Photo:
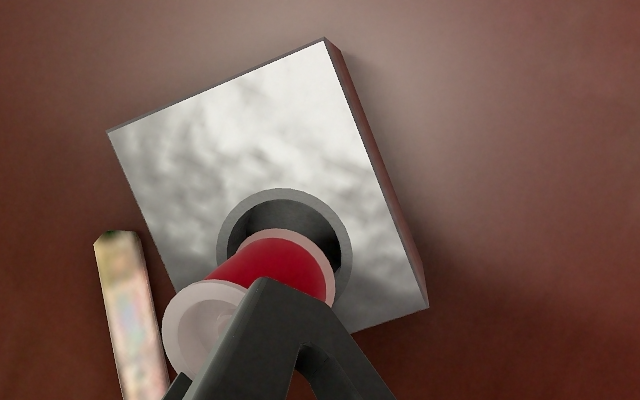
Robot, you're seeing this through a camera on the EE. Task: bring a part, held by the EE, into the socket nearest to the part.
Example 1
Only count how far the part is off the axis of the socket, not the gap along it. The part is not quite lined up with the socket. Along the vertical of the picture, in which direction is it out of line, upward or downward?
Downward

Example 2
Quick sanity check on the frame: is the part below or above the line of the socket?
Below

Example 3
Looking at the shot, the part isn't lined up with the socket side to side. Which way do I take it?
Left

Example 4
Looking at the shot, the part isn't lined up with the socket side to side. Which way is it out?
Right

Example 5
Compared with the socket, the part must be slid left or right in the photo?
Left

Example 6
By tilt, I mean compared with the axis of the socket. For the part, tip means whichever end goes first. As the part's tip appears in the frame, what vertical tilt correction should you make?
Tip tilted down

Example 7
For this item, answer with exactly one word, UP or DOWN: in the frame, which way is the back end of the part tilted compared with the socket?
DOWN

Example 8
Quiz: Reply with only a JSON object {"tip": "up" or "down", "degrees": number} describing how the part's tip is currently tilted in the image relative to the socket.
{"tip": "up", "degrees": 7}

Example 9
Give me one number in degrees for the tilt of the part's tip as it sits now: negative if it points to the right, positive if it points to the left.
-11°

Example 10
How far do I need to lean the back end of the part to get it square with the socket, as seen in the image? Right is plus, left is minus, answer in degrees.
11°
